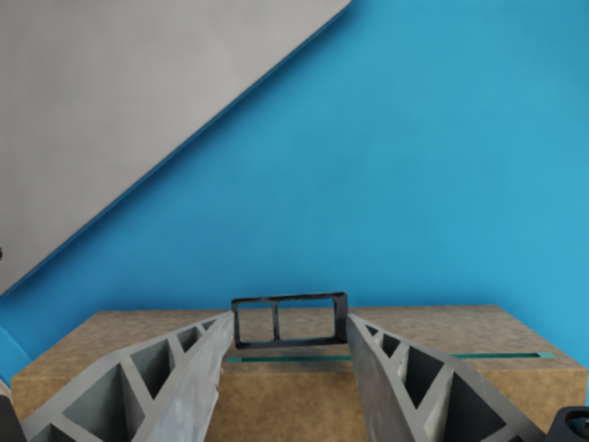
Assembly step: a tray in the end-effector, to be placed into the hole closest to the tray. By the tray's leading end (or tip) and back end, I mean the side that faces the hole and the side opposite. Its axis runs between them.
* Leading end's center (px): (292, 345)
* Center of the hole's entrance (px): (300, 358)
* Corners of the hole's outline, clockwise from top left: (241, 357), (359, 355), (360, 360), (240, 362)
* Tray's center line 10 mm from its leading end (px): (292, 309)
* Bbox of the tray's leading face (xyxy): [235, 341, 348, 349]
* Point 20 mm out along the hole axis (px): (299, 287)
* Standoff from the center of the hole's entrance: 4 mm
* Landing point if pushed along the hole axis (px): (292, 359)
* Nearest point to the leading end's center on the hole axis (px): (300, 345)
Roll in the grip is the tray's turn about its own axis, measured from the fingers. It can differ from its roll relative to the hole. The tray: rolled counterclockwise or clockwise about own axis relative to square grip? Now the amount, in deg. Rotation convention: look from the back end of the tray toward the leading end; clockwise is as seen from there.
6.8 degrees counterclockwise
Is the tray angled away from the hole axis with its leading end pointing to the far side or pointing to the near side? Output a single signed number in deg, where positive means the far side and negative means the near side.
-0.8
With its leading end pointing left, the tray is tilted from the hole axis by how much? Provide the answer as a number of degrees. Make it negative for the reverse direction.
0.2
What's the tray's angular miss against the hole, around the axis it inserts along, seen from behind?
5.5 degrees counterclockwise
